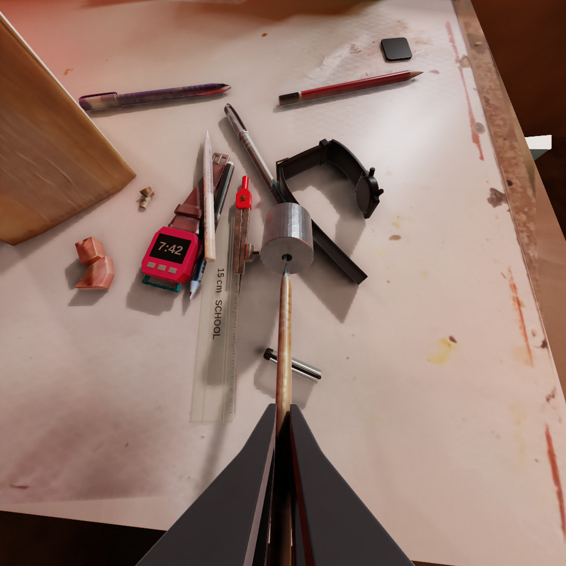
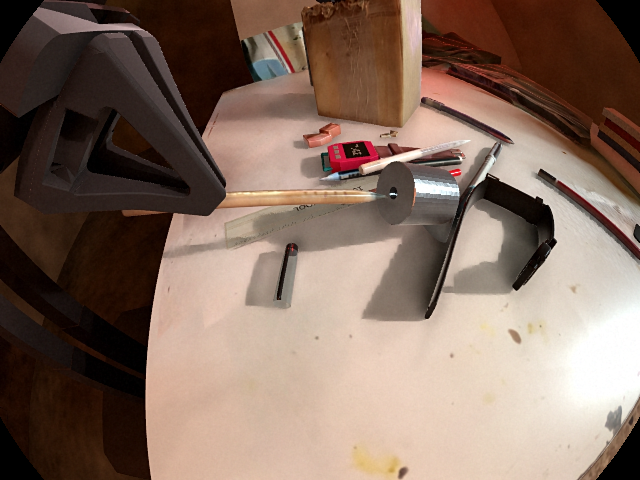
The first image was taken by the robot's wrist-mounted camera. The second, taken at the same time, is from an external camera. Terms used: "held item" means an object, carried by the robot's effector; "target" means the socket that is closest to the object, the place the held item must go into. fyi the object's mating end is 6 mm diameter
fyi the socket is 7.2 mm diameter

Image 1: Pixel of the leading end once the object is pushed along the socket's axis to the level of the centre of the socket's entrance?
(286, 260)
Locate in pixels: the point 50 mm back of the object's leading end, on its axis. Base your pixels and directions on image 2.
(299, 197)
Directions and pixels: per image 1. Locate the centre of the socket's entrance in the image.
(286, 257)
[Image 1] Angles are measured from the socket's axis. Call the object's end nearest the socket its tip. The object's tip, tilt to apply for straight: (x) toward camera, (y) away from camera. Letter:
y
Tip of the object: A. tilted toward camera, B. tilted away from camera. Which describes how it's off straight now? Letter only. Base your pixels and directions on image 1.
A
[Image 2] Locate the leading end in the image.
(387, 196)
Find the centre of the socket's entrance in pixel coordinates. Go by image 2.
(393, 193)
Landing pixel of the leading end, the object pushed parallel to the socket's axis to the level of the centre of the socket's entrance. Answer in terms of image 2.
(391, 197)
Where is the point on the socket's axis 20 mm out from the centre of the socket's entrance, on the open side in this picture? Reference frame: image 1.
(286, 281)
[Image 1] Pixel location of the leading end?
(286, 263)
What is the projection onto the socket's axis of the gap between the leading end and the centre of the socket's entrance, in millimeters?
2.8 mm
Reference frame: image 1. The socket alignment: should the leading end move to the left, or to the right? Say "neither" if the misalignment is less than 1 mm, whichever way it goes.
neither
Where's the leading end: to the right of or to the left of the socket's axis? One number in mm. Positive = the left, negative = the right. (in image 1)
0.2
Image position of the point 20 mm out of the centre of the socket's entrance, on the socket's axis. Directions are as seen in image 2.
(362, 191)
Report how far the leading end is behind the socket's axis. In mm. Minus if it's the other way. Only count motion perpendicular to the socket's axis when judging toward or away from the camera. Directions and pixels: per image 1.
2.9
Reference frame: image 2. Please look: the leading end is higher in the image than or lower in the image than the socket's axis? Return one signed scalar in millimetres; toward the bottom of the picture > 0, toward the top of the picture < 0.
2.3
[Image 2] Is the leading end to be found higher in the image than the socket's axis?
no
